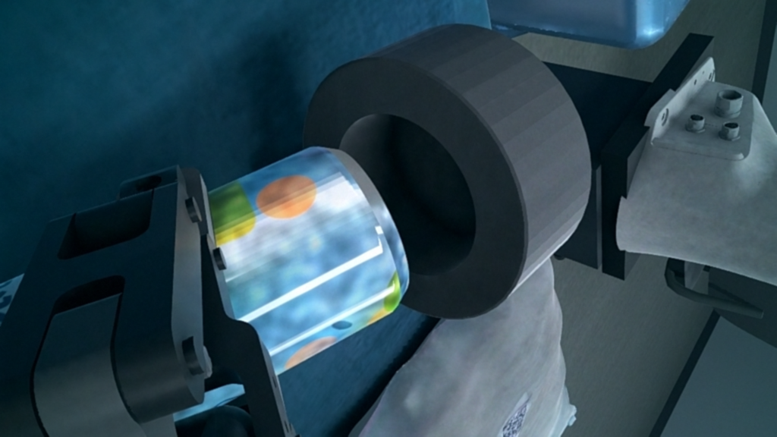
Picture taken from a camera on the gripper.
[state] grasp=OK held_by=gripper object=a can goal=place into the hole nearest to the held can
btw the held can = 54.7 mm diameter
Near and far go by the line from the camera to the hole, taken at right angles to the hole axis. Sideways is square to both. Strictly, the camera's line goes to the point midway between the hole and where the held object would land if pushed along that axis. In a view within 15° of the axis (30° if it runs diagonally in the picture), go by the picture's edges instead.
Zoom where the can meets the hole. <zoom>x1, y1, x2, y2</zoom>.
<zoom>200, 0, 610, 410</zoom>
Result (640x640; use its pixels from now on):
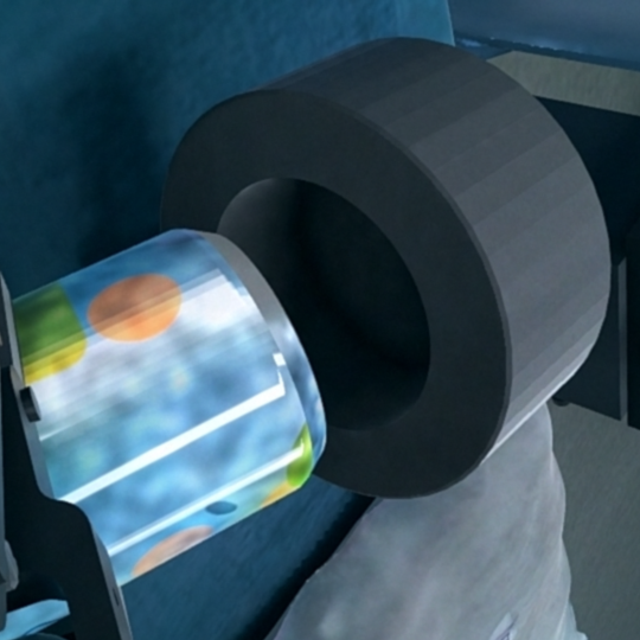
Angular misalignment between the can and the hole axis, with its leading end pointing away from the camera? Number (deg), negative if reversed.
-22
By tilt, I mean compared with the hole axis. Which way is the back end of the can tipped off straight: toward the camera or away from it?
The back end is tipped away from the camera.
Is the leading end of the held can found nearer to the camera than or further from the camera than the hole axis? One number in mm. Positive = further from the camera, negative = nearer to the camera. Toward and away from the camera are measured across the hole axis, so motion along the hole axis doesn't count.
-8
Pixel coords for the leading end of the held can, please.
(261, 346)
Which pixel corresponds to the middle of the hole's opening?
(314, 309)
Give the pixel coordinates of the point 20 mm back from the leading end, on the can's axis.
(169, 391)
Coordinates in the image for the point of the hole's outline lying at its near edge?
(399, 253)
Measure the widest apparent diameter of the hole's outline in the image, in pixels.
278
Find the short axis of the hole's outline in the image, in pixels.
183
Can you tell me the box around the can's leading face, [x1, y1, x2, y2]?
[200, 230, 329, 458]
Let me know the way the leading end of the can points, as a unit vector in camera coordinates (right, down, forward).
[0.85, -0.43, 0.30]
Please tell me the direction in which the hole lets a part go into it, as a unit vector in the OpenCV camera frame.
[0.64, -0.43, 0.63]
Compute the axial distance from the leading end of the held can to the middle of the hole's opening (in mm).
23
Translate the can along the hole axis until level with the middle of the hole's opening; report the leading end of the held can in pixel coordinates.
(336, 296)
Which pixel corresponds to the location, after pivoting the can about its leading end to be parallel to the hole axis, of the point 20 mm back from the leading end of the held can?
(188, 394)
